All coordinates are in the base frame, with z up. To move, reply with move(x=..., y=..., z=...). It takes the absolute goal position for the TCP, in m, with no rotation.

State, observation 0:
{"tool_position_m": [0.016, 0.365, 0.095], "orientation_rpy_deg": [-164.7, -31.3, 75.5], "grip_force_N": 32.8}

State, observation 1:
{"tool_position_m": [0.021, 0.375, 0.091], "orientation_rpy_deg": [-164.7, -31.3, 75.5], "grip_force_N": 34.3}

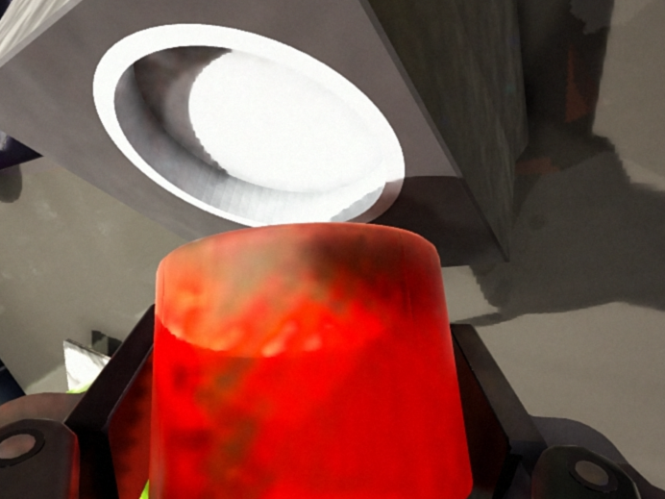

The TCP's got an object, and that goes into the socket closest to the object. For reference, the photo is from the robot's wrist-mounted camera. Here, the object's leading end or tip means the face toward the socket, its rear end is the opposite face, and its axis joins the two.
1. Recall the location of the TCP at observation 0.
[0.016, 0.365, 0.095]
